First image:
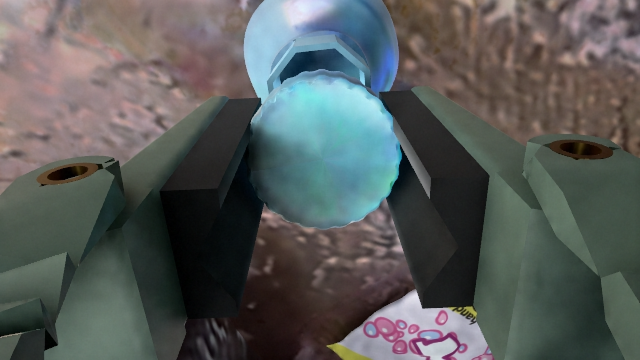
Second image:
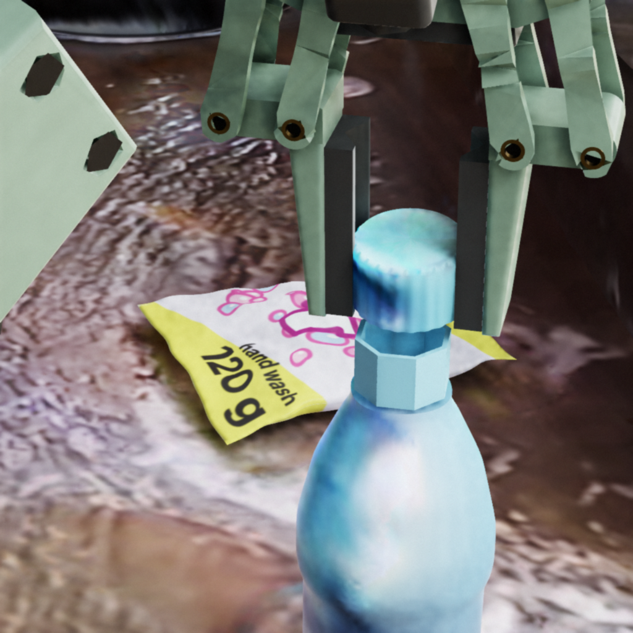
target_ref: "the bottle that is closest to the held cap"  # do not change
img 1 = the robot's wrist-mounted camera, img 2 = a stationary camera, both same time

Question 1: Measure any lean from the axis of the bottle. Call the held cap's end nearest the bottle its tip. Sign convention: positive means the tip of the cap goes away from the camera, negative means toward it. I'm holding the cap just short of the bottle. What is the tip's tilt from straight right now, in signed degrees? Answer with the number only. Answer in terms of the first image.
7
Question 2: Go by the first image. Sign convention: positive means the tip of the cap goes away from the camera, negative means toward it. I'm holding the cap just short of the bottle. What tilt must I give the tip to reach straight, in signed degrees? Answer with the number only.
-7
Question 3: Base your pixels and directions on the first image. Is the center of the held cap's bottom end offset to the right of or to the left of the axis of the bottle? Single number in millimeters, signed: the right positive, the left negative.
0.3
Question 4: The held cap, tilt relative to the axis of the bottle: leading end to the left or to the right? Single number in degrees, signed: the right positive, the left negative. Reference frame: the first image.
-1
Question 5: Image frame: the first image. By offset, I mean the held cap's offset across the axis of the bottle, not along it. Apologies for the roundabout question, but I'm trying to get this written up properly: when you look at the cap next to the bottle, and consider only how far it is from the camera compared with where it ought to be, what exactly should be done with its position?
Move it closer to the camera
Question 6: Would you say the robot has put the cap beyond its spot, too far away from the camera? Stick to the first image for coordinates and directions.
Yes
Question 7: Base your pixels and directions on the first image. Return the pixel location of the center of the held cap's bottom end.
(322, 137)
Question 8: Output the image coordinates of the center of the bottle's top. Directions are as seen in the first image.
(320, 96)
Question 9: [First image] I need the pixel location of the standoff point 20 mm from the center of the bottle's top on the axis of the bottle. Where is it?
(320, 121)
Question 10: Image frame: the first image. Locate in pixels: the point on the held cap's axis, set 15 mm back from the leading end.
(323, 153)
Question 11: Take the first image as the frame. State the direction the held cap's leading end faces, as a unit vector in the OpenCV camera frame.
[-0.01, -0.31, 0.95]
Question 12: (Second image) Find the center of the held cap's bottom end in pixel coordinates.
(409, 297)
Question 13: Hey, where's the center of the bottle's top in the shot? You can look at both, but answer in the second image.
(403, 333)
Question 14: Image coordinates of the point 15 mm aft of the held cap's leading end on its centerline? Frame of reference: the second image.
(409, 252)
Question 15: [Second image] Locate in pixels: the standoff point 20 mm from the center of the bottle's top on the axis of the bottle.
(405, 268)
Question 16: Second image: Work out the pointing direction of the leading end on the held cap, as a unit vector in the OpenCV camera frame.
[0.04, 0.80, 0.60]
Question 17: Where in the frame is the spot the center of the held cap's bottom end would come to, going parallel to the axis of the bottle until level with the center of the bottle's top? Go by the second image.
(408, 318)
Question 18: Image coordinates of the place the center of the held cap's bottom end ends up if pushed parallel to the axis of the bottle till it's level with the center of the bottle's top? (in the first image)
(322, 129)
